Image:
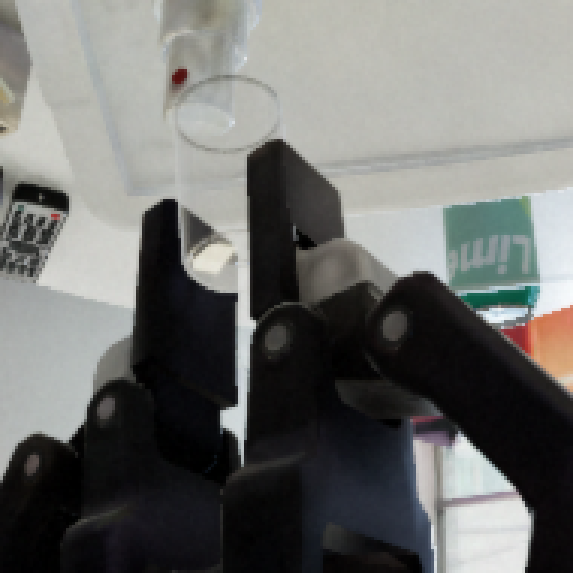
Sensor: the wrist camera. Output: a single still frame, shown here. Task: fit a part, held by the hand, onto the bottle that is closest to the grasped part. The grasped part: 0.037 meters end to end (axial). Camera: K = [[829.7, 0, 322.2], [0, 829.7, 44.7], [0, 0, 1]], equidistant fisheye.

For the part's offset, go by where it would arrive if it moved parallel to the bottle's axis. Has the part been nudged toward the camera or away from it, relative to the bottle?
Toward it
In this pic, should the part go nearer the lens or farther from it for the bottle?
Farther
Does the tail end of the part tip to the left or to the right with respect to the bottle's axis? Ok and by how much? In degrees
Right, 6.1°
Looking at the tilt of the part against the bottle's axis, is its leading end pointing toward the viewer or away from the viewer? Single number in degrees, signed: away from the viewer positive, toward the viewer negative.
+13.7
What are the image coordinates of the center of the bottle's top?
(197, 121)
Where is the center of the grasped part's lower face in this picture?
(227, 115)
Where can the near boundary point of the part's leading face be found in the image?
(230, 75)
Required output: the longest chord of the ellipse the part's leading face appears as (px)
111 px
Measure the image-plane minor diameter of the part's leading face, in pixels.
76 px
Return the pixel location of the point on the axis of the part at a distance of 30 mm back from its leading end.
(238, 233)
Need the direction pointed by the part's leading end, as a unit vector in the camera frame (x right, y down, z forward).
[-0.14, -0.66, 0.74]
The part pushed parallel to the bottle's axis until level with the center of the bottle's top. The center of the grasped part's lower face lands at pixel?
(229, 97)
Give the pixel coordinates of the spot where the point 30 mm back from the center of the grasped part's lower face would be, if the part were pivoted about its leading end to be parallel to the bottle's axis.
(219, 250)
